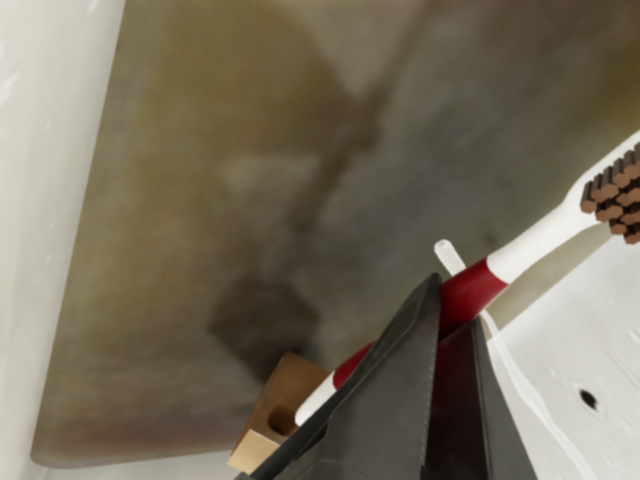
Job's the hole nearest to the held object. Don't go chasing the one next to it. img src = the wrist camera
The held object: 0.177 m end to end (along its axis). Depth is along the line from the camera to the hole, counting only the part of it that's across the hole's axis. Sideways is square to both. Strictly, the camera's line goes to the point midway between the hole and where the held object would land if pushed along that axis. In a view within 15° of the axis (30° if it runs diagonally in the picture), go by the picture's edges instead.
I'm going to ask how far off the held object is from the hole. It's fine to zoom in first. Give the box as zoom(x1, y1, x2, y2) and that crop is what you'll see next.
zoom(240, 380, 340, 480)
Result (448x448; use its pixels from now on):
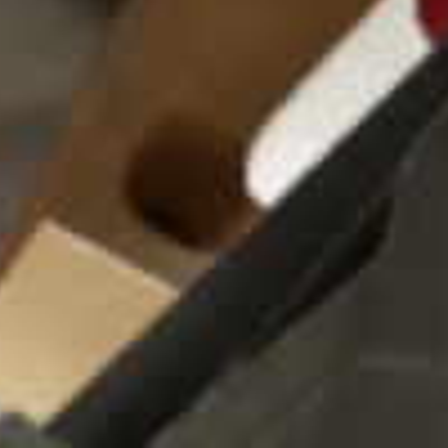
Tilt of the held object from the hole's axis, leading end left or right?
left
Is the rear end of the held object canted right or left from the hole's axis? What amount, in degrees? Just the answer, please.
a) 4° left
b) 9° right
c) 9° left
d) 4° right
b
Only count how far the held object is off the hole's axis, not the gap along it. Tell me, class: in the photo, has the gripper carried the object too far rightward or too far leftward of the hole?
It has carried it too far rightward.
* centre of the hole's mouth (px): (194, 182)
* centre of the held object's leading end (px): (262, 188)
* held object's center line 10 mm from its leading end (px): (316, 148)
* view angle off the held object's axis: 36°
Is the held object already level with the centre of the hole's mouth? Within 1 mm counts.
no
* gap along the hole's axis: 0.58 cm
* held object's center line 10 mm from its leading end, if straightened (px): (301, 140)
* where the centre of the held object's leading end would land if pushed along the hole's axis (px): (241, 215)
